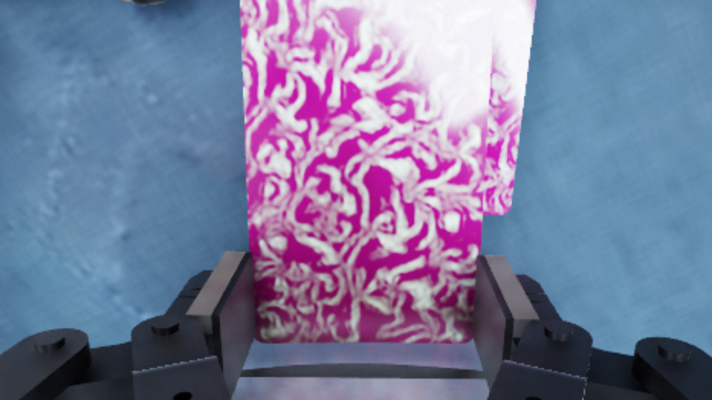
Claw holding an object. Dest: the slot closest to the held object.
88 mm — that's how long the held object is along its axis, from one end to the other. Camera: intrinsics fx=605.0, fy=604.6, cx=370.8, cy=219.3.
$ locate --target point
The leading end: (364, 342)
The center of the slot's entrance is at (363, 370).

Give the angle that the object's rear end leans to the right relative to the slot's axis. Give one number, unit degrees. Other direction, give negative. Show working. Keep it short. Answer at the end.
Leading end at (364, 342)
50 mm back along its center line: (365, 149)
If it were straight, that would be at (366, 152)
The difference has a component of 0.4 px to the left
At about 4.28 px/mm, that's 0.4 / 4.28 = 0.1 mm
Its rear end leans asin(0.1 / 50) = 0° that way
Answer: 0

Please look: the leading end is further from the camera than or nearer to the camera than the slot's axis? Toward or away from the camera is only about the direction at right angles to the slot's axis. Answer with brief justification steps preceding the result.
Leading end at (364, 342), slot at (363, 370)
Gap along the axis ≈ 5.4 mm
Pushed straight in, it lands at (364, 360)
Its miss has a component of 9.6 px further from the camera
Scale that way ≈ 2.18 px/mm
Offset = 9.6 / 2.18 = 4.4 mm
Answer: further

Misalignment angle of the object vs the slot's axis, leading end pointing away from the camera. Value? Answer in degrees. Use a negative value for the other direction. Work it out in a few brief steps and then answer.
If it were straight, the object would be seen about 59° from end-on
It's seen about 65° from end-on
Its rear end leans 65 - 59 = 6° further from the camera, so its leading end points nearer to the camera
Answer: -6

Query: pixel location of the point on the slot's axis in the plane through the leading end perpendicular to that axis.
(363, 352)
